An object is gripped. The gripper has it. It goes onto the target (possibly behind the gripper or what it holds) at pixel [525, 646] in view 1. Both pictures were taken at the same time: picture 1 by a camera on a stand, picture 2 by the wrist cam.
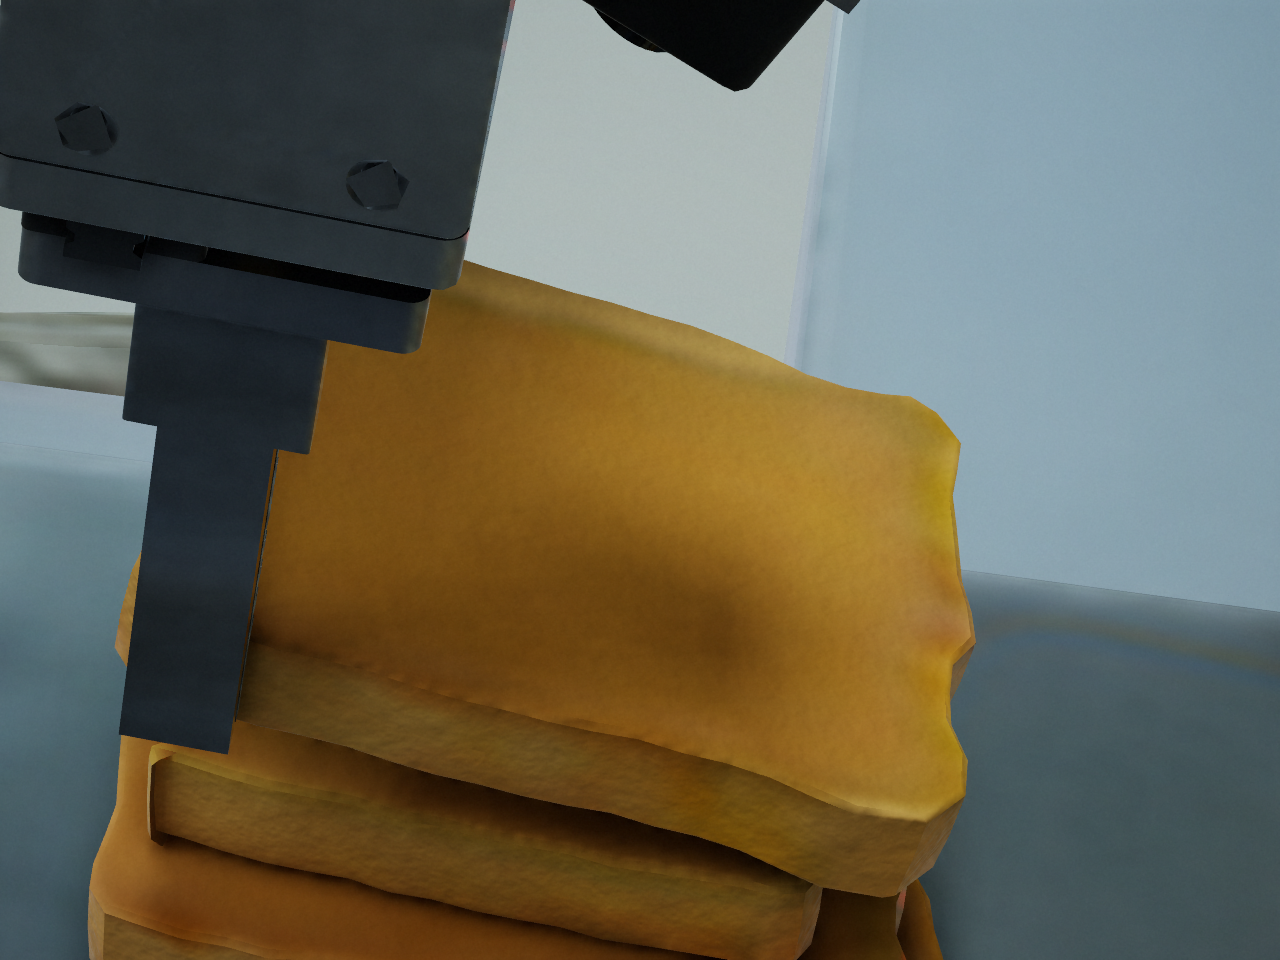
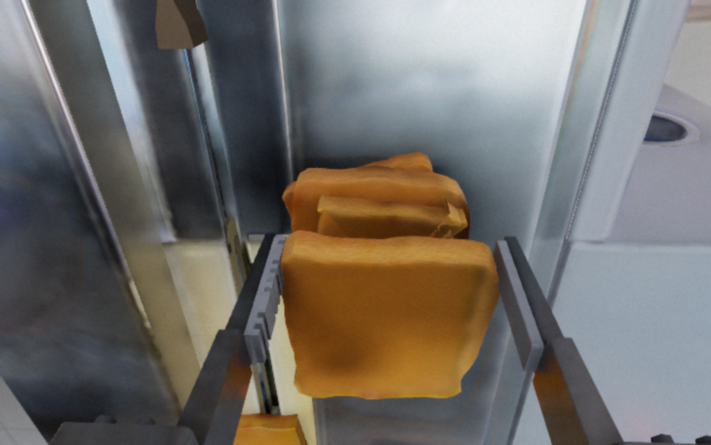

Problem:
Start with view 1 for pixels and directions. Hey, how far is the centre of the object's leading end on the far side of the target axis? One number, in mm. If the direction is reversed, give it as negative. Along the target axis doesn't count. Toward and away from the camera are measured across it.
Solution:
-1.3
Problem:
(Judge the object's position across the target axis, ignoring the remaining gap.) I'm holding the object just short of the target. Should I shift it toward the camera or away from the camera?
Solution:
I should shift it away from the camera.
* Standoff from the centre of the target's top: 10.9 mm
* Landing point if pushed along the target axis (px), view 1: (556, 657)
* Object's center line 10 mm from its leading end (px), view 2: (383, 336)
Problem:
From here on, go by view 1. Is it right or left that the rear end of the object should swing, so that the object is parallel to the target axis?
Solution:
Left
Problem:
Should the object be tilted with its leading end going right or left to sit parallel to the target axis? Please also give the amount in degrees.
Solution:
Right, 9 degrees
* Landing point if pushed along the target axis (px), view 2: (383, 297)
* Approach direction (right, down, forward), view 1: [-0.09, 0.77, 0.64]
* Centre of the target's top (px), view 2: (386, 290)
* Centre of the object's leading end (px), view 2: (383, 315)
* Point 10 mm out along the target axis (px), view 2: (386, 306)
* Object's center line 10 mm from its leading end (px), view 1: (585, 523)
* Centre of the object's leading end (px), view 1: (564, 587)
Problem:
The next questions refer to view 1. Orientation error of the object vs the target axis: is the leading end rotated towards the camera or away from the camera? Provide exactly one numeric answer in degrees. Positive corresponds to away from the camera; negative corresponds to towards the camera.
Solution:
0
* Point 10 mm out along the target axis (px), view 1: (531, 582)
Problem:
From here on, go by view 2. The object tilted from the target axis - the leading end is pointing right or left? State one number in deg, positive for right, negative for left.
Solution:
0
